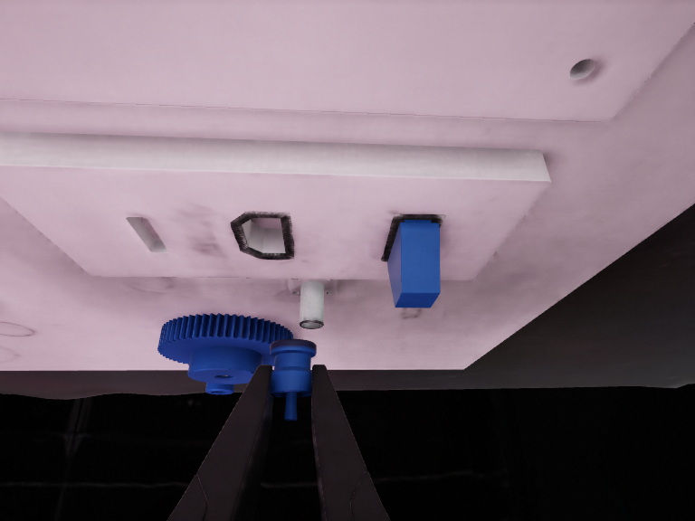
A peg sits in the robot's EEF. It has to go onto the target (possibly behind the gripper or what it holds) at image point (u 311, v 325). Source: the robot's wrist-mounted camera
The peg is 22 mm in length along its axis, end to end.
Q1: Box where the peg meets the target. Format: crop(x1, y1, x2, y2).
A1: crop(200, 270, 400, 470)
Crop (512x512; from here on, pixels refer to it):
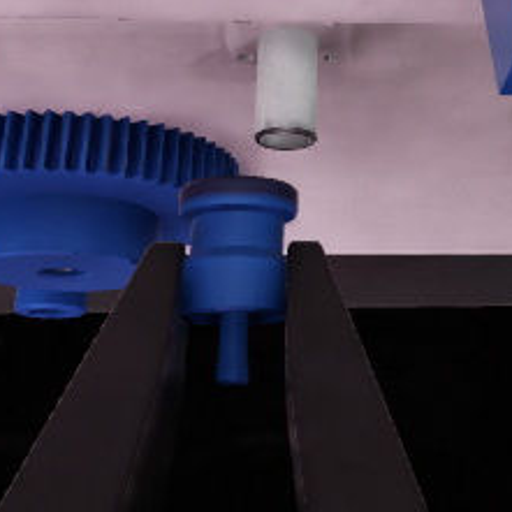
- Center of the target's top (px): [285, 141]
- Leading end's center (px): [239, 189]
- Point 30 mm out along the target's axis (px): [279, 380]
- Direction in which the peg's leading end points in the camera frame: [-0.02, -0.90, 0.43]
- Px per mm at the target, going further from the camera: 2.4
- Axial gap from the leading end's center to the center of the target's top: 9.2 mm
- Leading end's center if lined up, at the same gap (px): [283, 209]
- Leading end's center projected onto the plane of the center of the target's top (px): [242, 118]
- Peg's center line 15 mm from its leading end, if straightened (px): [233, 317]
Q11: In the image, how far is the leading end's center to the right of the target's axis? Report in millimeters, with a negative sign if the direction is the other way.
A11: -5.6
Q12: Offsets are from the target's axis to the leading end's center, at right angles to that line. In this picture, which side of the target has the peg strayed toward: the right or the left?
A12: It has strayed toward the left.
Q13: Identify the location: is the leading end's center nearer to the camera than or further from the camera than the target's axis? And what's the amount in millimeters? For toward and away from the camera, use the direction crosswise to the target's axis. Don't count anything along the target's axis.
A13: 8.7 mm nearer
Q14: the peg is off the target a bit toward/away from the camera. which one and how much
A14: toward, 8.7 mm
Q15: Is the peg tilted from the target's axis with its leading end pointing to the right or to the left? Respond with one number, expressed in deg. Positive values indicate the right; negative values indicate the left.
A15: -0.3
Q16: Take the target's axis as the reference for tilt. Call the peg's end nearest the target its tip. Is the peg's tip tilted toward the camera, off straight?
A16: Yes.
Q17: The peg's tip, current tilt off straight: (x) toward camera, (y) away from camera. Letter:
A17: x
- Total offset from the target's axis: 10.4 mm
